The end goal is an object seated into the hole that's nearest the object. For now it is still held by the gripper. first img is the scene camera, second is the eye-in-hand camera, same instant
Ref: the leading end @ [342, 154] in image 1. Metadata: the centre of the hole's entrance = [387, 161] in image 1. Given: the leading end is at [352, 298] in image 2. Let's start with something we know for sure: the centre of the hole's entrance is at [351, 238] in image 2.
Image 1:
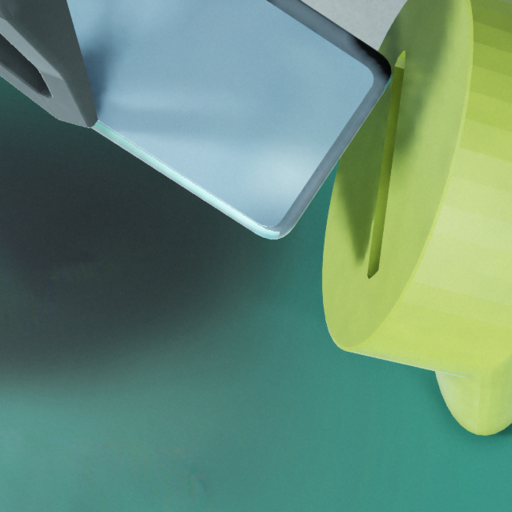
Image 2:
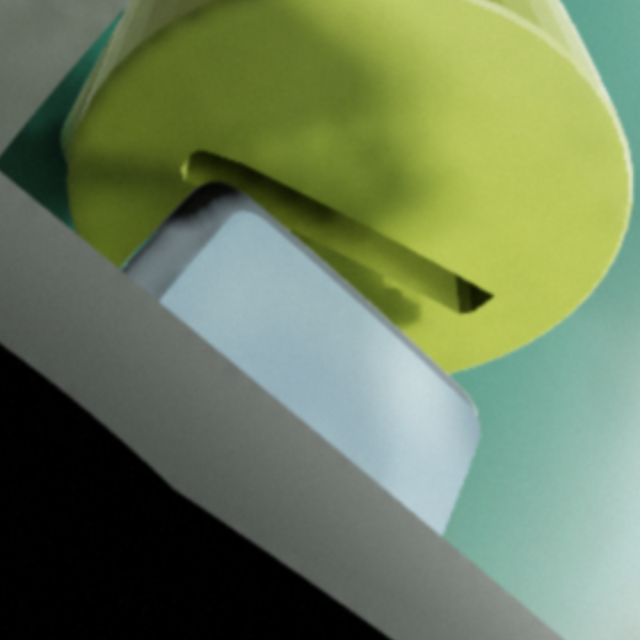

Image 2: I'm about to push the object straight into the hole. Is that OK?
No. Swing the object's rear end 22 degrees right and 9 degrees away from the camera, pivoting on its leading end. Move the object 2 mm towards the camera. Then slide it straight in.

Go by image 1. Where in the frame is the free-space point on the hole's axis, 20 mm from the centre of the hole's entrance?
[328, 144]

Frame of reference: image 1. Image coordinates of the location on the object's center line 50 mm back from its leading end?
[208, 66]

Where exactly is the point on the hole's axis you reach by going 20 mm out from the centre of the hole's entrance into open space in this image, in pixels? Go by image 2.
[351, 313]

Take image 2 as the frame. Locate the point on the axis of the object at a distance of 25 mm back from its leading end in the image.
[301, 384]

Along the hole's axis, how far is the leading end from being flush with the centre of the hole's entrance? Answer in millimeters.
15 mm

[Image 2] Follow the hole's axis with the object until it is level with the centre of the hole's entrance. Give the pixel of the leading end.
[352, 244]

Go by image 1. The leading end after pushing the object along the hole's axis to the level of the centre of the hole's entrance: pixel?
[385, 166]
